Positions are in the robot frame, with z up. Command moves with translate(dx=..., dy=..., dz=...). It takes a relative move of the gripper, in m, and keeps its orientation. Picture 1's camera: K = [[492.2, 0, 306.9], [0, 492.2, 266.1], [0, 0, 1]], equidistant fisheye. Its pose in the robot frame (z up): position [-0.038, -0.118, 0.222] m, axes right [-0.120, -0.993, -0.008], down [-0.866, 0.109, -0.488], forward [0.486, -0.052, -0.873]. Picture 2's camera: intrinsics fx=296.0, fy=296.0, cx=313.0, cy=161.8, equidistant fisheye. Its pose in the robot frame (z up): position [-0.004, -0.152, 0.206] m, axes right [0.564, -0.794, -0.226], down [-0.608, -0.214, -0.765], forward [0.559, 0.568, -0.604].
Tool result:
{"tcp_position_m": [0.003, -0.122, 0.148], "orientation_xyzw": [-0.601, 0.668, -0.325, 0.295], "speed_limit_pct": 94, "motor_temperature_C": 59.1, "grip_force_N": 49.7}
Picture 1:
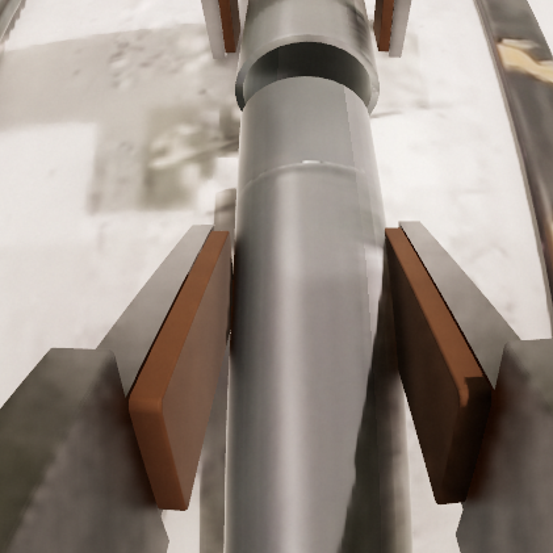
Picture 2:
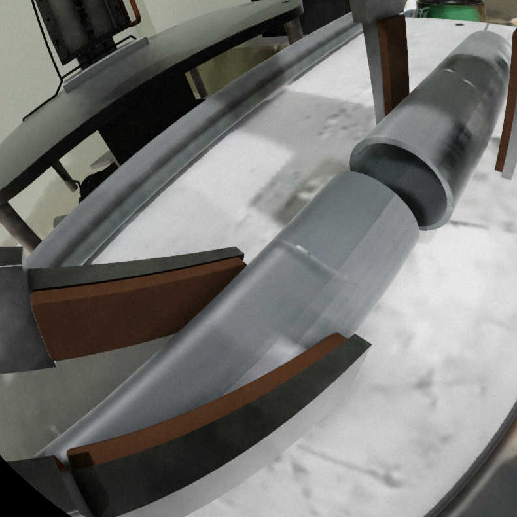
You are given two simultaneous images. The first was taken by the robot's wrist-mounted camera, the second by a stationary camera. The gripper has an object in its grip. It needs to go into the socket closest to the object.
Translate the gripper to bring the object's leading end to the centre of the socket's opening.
translate(dx=0.012, dy=-0.002, dz=-0.001)
